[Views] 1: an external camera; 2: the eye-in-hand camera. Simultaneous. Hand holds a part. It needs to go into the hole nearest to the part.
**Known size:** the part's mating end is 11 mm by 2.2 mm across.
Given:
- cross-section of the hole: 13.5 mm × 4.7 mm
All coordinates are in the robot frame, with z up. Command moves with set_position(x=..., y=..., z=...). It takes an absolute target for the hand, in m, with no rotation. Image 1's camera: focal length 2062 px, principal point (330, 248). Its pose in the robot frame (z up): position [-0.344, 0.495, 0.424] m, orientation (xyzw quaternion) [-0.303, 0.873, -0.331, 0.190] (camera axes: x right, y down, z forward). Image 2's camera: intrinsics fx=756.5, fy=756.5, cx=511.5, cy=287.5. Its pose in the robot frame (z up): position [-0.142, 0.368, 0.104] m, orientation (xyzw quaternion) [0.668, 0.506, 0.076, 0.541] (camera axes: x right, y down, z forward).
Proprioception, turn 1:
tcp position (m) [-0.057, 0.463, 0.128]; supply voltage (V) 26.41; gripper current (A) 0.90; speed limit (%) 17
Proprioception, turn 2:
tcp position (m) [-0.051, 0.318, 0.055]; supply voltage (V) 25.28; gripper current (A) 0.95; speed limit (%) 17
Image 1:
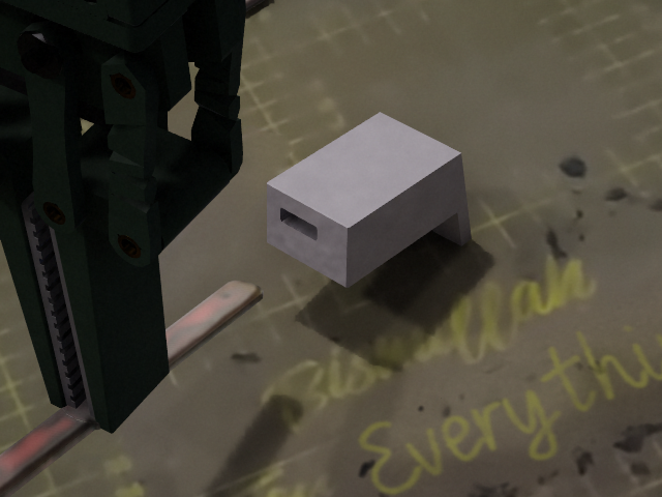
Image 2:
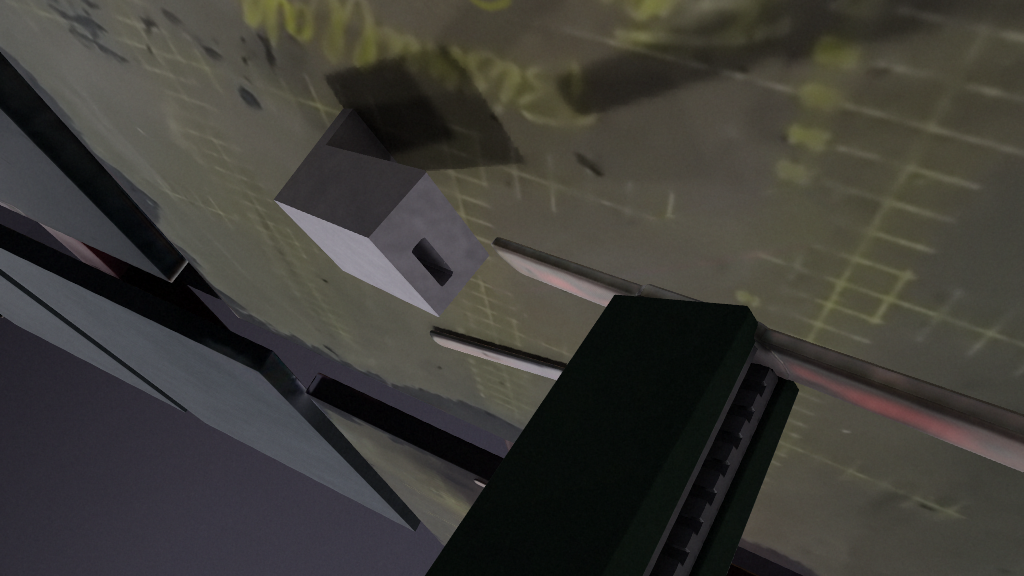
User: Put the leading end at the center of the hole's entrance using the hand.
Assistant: set_position(x=-0.048, y=0.295, z=0.057)
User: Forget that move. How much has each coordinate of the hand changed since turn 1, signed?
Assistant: [0.006, -0.145, -0.073]
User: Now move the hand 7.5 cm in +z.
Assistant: set_position(x=-0.051, y=0.318, z=0.130)
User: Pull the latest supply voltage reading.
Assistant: 25.28 V
